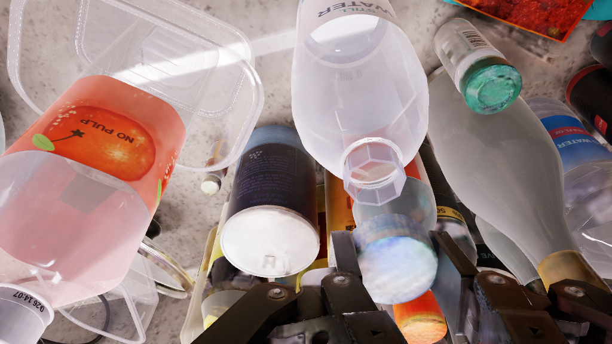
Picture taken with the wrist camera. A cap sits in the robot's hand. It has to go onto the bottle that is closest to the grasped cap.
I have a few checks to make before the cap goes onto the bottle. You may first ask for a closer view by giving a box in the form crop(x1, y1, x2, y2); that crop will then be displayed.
crop(300, 134, 510, 344)
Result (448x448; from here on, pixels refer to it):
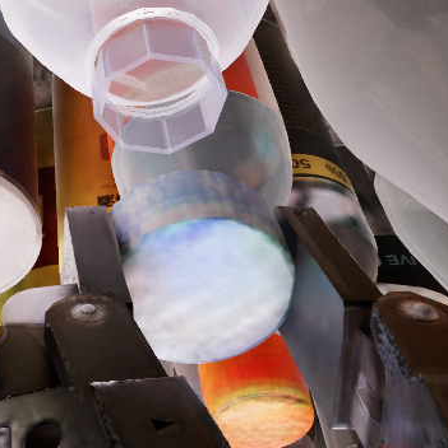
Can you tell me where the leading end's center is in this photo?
(186, 244)
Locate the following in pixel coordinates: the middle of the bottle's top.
(160, 105)
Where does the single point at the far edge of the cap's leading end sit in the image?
(201, 311)
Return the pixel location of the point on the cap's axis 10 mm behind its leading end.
(196, 279)
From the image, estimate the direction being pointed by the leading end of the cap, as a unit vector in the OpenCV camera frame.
[0.00, -0.46, 0.89]
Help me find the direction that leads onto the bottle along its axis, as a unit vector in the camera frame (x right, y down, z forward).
[0.01, -0.60, 0.80]
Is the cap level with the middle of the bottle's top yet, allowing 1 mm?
No
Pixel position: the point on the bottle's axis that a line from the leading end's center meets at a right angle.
(183, 220)
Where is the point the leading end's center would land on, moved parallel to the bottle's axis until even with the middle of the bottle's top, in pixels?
(163, 127)
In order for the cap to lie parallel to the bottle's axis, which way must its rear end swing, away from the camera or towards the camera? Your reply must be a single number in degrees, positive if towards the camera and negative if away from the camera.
-9.6
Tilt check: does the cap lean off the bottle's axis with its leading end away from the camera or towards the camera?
Away
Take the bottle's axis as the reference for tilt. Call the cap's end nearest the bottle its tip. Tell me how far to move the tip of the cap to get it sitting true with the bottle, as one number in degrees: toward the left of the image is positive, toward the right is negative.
-2.7°
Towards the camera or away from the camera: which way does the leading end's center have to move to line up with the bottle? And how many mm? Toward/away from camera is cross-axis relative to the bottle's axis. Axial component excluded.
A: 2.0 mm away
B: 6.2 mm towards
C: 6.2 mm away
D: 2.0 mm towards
B
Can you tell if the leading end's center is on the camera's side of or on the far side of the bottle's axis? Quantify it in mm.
6.2 mm to the far side
